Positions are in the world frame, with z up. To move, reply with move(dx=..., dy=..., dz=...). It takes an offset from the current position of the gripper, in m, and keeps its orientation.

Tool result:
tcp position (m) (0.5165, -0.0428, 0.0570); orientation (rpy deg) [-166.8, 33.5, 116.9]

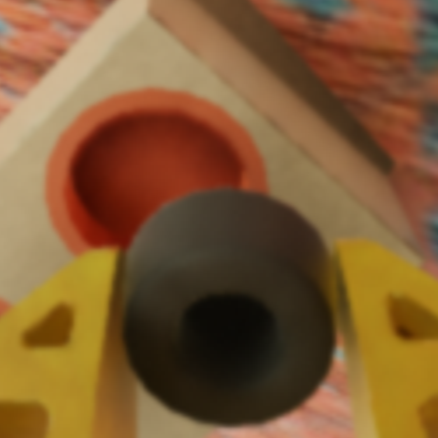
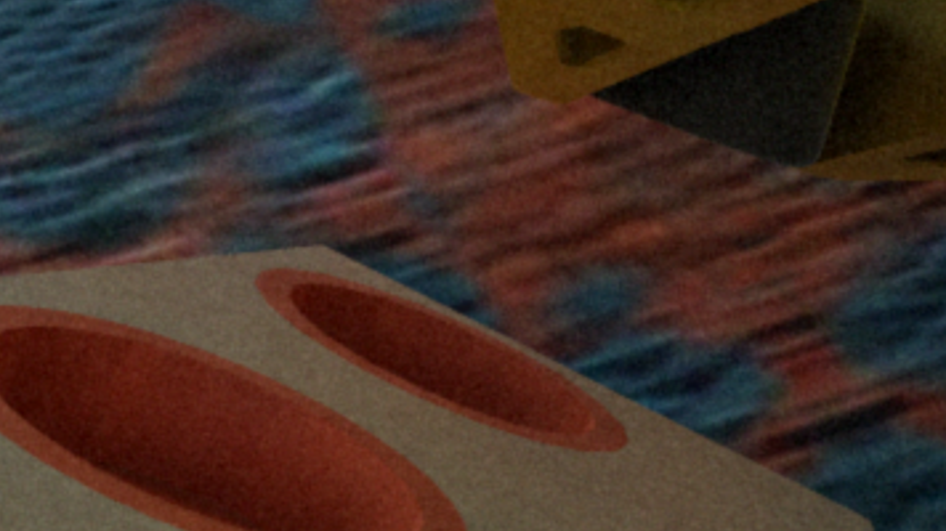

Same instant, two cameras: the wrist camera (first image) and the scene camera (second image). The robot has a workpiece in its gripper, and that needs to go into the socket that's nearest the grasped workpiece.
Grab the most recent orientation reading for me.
[-166.8, 33.5, 116.9]

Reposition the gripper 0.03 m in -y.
move(dx=0.0000, dy=-0.0300, dz=0.0000)
